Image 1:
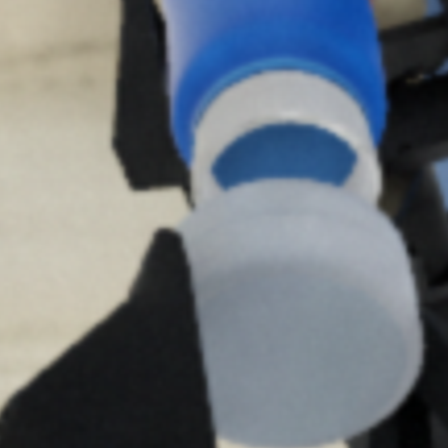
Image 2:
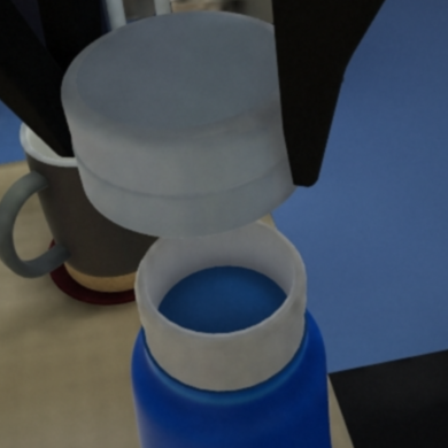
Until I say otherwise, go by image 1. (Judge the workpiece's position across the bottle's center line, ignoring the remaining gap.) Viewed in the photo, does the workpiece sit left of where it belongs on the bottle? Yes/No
Yes
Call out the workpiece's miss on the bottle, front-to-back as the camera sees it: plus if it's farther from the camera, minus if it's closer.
-2.3 mm
